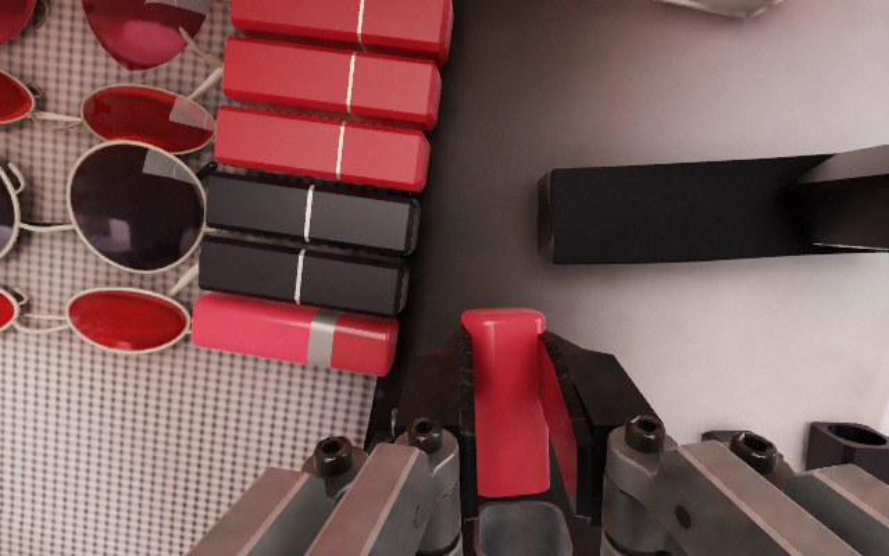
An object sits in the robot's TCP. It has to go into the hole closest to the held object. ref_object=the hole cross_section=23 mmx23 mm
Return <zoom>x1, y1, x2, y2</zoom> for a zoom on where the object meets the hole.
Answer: <zoom>330, 146, 740, 556</zoom>
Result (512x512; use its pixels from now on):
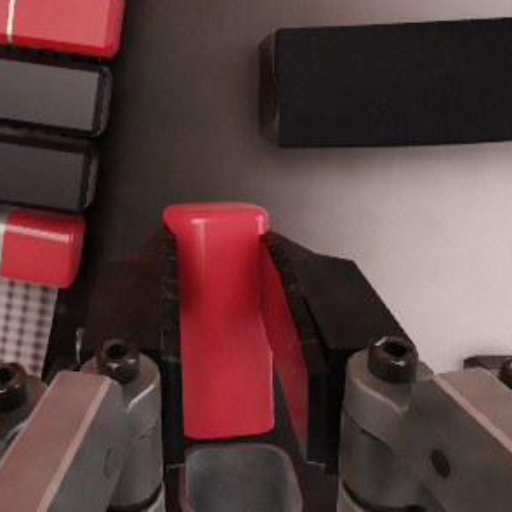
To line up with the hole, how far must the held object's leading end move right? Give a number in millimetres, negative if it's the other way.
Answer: 3.3
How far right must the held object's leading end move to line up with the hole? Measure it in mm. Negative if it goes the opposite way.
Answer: 3.3
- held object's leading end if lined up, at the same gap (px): (234, 413)
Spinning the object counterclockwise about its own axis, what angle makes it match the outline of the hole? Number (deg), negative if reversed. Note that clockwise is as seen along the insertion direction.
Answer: -12
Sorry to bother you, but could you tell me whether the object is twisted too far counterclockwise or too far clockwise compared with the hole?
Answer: Counterclockwise
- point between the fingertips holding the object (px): (211, 237)
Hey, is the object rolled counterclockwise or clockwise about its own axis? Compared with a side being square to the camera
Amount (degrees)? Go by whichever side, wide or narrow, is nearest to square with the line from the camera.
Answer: counterclockwise, 14 degrees
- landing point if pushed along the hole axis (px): (222, 478)
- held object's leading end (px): (219, 413)
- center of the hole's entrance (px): (237, 479)
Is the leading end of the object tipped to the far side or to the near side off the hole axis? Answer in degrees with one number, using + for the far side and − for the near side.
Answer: -6
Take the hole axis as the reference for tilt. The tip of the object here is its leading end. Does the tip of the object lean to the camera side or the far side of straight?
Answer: It leans to the camera side, by 6°.
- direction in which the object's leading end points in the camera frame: [0.03, 1.00, 0.02]
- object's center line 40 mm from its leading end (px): (214, 233)
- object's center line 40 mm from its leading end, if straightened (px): (211, 237)
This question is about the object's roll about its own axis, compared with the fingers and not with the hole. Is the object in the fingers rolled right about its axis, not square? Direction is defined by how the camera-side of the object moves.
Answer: yes
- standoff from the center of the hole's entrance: 15.6 mm
